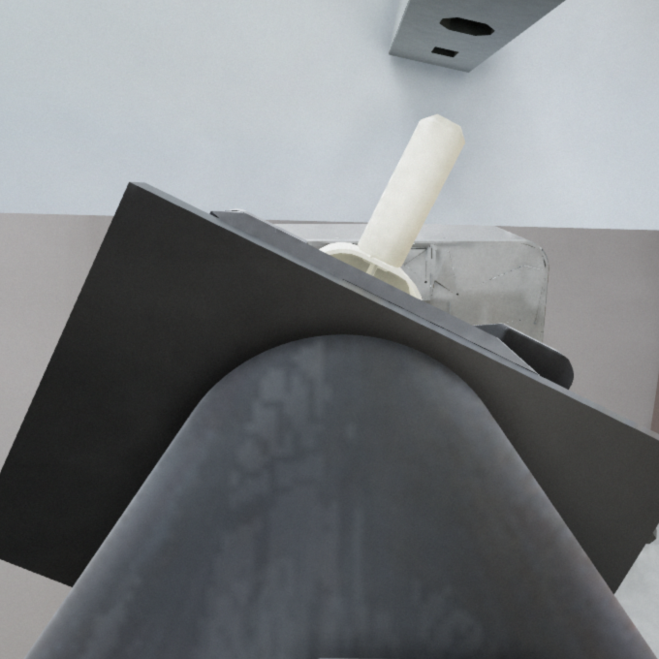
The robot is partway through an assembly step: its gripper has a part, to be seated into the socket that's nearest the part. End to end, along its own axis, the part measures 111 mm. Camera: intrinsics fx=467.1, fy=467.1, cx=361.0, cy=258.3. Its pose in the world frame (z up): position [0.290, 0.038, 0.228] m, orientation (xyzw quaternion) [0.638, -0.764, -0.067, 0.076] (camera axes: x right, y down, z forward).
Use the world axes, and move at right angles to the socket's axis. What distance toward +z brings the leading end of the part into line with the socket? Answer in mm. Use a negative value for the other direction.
-0.1

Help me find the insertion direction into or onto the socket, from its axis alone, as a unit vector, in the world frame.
[0.93, -0.37, 0.00]

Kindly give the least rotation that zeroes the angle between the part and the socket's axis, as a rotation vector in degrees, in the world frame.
[-1, -3, 15]

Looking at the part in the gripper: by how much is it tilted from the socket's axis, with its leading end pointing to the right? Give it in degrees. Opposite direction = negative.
14

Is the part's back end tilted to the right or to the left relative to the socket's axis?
left

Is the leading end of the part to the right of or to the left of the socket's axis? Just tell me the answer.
right

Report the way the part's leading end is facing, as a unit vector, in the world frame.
[0.80, -0.60, -0.06]

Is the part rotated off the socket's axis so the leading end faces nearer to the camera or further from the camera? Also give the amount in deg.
further, 6°

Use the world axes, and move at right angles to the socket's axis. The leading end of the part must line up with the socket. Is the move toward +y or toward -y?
+y

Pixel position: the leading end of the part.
(447, 121)

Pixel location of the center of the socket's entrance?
(466, 27)

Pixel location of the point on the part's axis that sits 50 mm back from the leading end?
(381, 250)

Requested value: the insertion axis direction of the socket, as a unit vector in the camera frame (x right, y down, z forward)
[0.20, -0.96, -0.19]

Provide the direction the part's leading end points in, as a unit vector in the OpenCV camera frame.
[0.45, -0.89, -0.10]

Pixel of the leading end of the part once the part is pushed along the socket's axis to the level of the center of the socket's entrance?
(469, 27)
